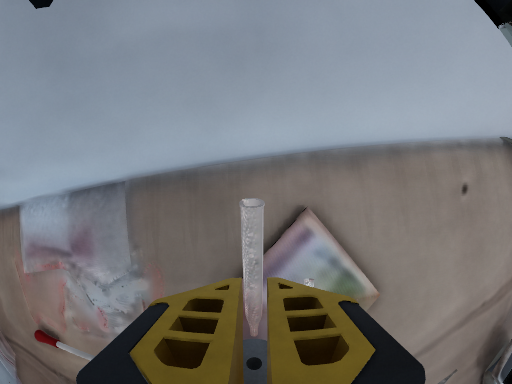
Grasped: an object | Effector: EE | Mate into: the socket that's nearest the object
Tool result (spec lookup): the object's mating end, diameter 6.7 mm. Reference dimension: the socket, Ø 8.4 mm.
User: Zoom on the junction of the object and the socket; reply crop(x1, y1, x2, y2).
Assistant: crop(220, 274, 330, 384)
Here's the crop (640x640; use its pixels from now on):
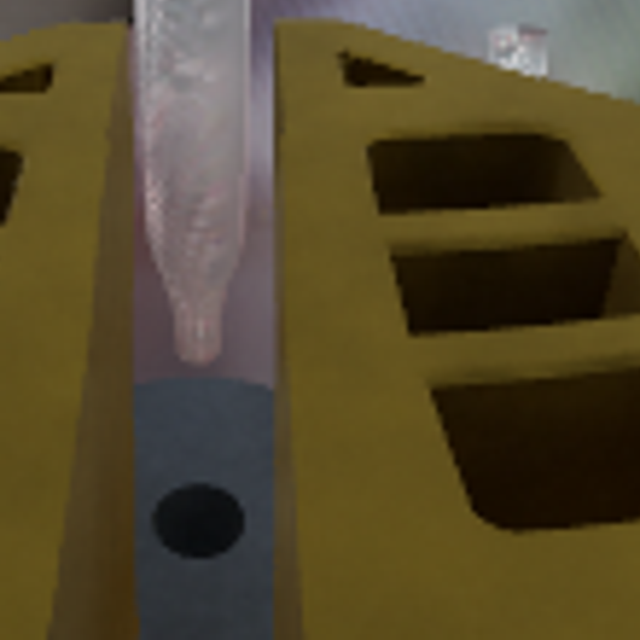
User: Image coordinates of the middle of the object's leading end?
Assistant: (198, 346)
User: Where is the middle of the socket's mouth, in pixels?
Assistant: (198, 520)
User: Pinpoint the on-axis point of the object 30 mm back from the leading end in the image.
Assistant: (193, 66)
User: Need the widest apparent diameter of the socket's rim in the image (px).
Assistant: 93 px
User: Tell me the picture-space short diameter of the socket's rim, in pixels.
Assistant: 74 px
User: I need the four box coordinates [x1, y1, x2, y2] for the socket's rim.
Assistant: [152, 483, 245, 558]
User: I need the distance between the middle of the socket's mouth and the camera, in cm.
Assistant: 13.9 cm
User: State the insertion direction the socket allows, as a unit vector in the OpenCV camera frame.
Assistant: [0.00, 0.93, 0.36]
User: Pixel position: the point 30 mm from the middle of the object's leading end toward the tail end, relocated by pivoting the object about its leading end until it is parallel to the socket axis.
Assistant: (194, 69)
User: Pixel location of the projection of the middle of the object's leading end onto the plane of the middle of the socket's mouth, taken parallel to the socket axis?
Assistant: (201, 539)
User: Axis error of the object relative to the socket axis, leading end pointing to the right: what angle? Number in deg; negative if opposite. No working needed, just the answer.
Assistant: 0
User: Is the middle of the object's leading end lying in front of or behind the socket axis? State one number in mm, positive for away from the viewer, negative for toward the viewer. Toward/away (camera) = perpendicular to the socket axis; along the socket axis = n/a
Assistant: -2
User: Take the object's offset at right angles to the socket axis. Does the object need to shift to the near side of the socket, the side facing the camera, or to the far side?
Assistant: far
